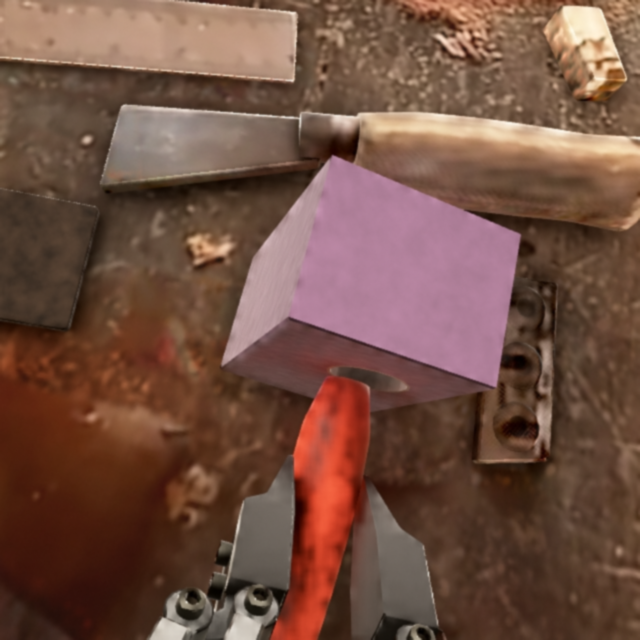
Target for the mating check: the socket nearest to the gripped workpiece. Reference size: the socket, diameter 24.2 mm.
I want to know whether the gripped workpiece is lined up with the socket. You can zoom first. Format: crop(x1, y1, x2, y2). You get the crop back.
crop(220, 330, 530, 640)
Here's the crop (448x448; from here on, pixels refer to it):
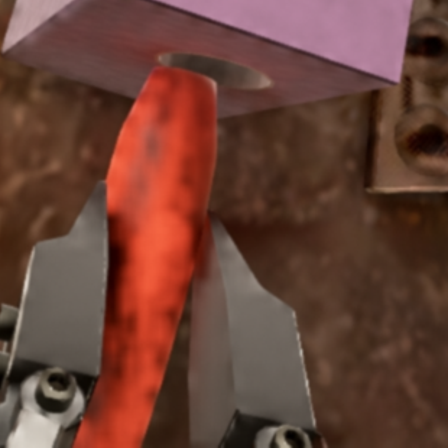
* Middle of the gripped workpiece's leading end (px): (184, 76)
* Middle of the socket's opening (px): (213, 71)
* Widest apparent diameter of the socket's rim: 114 px
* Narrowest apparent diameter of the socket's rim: 26 px
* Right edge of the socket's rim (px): (269, 84)
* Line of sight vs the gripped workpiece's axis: 78°
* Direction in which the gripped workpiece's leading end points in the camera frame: [0.24, -0.92, 0.30]
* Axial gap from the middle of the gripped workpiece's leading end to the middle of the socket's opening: 0.28 cm
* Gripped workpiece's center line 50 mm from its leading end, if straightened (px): (127, 318)
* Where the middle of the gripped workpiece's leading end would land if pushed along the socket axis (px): (187, 64)
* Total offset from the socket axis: 0.59 cm
